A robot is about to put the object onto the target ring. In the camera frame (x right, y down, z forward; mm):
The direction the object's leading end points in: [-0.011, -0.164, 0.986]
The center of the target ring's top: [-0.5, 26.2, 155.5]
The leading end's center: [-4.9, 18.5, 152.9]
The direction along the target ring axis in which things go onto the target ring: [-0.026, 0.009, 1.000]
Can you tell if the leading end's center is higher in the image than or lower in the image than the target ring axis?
higher

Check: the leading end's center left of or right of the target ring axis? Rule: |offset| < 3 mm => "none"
left

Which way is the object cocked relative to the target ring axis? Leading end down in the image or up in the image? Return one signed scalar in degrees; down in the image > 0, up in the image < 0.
-9.9

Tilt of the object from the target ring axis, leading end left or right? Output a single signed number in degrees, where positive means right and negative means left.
0.8
